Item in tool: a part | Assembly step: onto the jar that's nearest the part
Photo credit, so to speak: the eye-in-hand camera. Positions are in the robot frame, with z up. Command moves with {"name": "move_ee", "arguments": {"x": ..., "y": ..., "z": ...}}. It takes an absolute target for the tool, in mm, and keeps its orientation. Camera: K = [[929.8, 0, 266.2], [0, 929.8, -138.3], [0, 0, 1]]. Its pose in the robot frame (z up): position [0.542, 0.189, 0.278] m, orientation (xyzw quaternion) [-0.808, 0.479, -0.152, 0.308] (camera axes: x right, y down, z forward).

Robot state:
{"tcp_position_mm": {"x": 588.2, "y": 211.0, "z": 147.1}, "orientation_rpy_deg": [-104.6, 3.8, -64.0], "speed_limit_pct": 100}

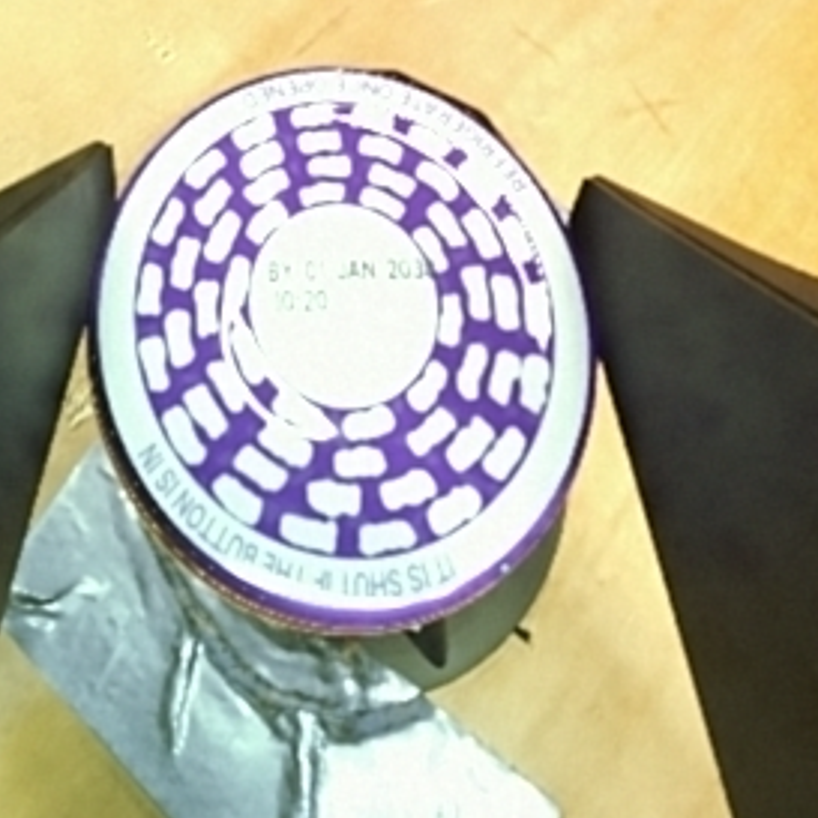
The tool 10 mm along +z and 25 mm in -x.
{"name": "move_ee", "arguments": {"x": 563.2, "y": 211.0, "z": 157.1}}
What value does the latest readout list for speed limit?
100%
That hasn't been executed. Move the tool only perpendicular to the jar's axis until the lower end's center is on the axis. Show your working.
Now at {"x": 588.2, "y": 211.0, "z": 147.1}
Move by {"x": 11.2, "y": 1.9, "z": 0.0}
x: 588.2 + 11.2 = 599.4
y: 211.0 + 1.9 = 212.9
z: 147.1 + 0.0 = 147.1
Final answer: {"name": "move_ee", "arguments": {"x": 599.4, "y": 212.9, "z": 147.1}}
